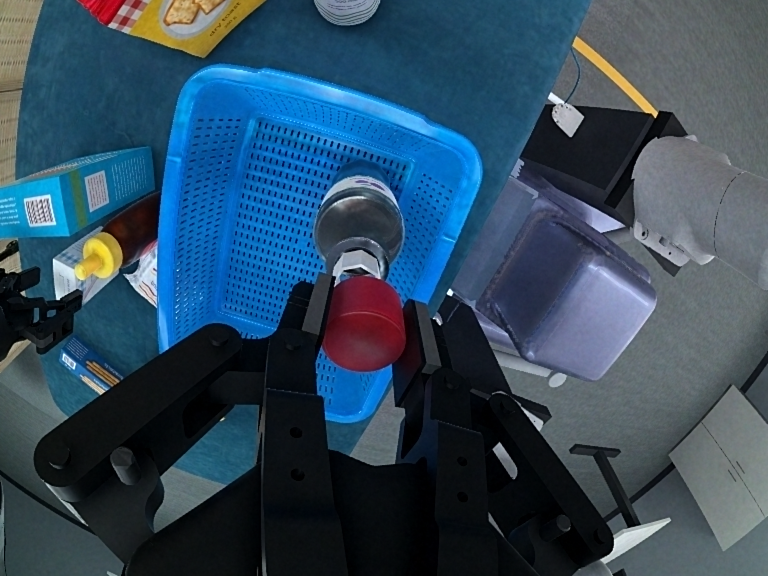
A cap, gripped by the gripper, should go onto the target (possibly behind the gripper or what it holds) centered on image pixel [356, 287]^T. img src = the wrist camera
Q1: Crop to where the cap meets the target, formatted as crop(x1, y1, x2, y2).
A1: crop(270, 170, 470, 370)
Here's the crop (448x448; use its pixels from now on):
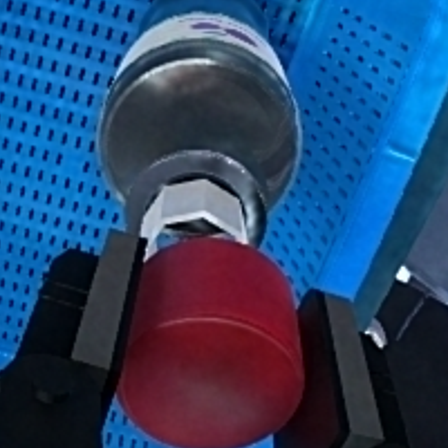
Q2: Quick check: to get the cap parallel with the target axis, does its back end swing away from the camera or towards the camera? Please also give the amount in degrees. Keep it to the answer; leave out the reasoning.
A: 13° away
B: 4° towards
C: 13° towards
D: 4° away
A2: B
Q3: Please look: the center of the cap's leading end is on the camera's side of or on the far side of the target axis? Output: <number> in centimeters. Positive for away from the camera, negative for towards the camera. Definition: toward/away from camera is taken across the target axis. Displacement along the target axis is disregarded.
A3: -0.8
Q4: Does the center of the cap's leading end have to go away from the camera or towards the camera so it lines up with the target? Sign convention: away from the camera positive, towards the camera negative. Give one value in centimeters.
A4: +0.8
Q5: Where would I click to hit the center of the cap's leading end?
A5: (209, 310)
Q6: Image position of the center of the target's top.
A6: (193, 262)
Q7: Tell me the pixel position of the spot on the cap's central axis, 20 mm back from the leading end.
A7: (208, 388)
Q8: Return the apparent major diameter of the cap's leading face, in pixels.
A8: 170 px
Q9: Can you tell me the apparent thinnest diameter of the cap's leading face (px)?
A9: 137 px
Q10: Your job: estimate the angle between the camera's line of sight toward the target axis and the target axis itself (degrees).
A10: 28°
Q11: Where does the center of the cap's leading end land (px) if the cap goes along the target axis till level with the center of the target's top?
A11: (209, 230)
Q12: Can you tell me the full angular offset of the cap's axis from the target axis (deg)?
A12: 4°
